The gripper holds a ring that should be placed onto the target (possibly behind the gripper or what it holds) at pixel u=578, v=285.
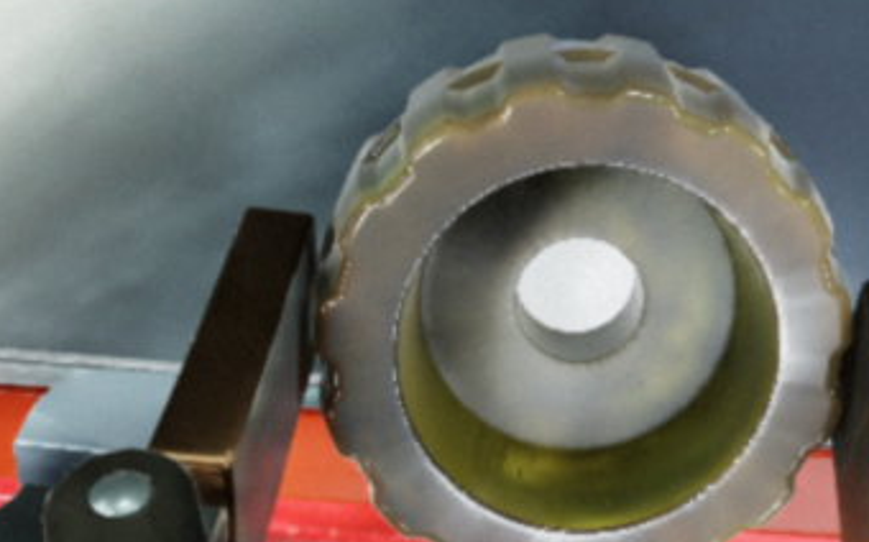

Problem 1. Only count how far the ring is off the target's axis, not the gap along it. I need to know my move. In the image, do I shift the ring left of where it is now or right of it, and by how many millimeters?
Right of it, 0.6 mm

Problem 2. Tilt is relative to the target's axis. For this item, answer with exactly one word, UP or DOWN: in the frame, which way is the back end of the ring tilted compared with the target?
DOWN

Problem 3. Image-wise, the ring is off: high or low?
High

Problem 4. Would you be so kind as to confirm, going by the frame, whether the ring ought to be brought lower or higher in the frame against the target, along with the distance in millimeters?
Lower, 2.4 mm
